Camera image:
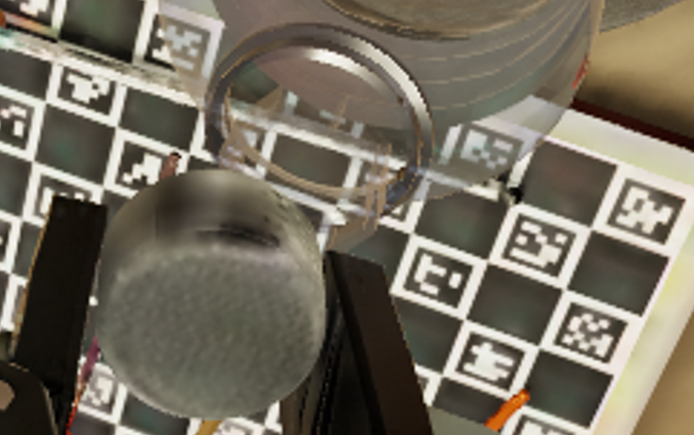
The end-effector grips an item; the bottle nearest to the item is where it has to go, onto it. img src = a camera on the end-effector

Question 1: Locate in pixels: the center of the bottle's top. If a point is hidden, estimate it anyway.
(297, 192)
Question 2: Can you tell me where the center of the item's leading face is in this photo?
(210, 267)
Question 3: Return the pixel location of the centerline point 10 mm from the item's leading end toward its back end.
(210, 320)
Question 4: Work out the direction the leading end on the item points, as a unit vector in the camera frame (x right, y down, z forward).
[0.01, -0.47, 0.88]
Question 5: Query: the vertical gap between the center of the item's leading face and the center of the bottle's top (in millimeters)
17.9 mm
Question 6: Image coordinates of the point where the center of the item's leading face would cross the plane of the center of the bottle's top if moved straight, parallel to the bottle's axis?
(249, 183)
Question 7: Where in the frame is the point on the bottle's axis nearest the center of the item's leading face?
(262, 278)
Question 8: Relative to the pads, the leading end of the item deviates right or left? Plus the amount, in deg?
Right, 1.2°
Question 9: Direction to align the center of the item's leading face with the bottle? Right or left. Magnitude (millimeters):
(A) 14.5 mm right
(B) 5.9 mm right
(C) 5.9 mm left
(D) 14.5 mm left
B
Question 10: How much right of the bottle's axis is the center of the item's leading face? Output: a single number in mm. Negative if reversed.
-5.9
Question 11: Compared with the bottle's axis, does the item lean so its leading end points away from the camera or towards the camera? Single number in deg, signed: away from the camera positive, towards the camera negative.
6.3
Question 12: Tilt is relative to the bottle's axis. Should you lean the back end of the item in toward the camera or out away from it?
away
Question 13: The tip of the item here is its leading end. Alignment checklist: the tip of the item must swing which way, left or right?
right
